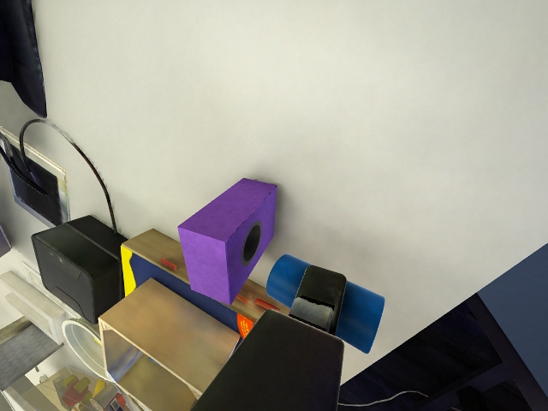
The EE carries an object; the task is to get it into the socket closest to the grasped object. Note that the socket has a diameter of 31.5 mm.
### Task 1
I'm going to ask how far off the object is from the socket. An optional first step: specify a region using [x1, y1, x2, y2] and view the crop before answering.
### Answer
[140, 81, 470, 411]
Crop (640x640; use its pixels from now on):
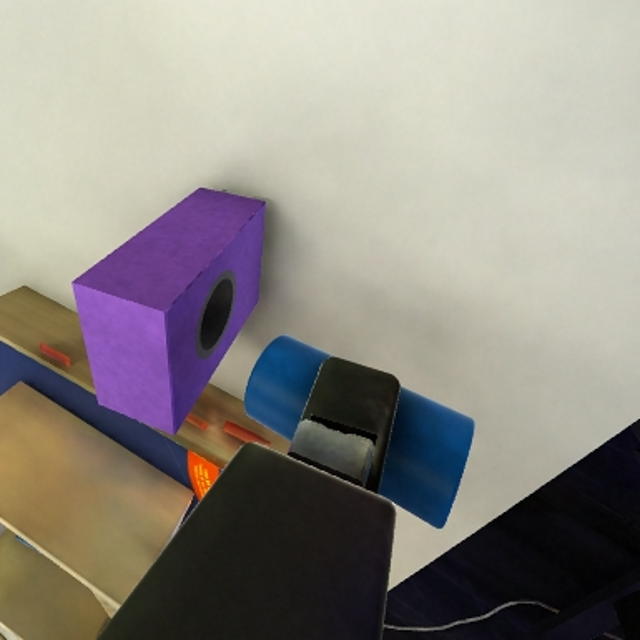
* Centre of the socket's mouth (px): [217, 313]
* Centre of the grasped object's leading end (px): [268, 374]
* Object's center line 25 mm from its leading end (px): [336, 409]
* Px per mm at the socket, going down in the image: 2.4
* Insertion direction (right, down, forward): [-0.93, -0.23, 0.28]
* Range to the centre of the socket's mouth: 17.7 cm
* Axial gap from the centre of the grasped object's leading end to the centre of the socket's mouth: 32.8 mm
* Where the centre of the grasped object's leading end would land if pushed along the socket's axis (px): [182, 345]

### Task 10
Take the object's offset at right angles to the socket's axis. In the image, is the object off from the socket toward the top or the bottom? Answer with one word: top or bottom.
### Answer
bottom

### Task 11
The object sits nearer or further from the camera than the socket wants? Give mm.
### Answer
Nearer, 25.4 mm.

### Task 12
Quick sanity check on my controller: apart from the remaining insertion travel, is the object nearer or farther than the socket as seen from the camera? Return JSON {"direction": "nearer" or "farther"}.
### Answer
{"direction": "nearer"}

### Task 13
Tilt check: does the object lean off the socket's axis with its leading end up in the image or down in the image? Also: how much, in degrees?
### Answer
7° up

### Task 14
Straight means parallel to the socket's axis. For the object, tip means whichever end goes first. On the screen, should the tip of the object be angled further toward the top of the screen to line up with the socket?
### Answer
No

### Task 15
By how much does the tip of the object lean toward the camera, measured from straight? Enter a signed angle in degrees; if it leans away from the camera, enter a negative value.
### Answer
-12°

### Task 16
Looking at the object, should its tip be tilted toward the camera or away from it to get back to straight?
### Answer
toward
